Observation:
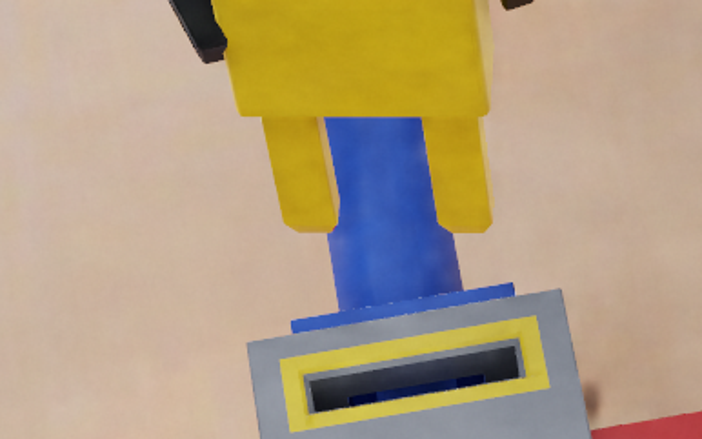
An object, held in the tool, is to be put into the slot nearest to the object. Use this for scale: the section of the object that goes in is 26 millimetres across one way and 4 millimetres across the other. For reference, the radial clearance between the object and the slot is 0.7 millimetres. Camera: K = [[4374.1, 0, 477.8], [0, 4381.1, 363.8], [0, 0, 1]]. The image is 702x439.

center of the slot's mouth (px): (413, 373)
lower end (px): (391, 228)
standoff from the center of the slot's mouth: 30.0 mm
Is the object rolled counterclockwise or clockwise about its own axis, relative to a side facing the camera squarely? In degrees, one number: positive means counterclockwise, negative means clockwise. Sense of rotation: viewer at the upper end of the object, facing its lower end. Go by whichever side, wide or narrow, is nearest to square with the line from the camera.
-12
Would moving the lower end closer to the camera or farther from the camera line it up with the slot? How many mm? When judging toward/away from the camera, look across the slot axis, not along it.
closer, 0.3 mm
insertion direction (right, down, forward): [0.09, 0.60, 0.80]
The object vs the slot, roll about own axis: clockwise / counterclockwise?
clockwise
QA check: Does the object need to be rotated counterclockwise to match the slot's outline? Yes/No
Yes
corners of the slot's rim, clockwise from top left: (302, 372), (517, 335), (525, 375), (308, 412)
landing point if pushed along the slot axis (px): (415, 371)
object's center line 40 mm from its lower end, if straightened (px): (355, 15)
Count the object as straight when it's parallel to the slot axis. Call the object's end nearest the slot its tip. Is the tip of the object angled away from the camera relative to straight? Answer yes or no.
yes
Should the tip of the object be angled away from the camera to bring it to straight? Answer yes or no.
no
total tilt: 7 degrees
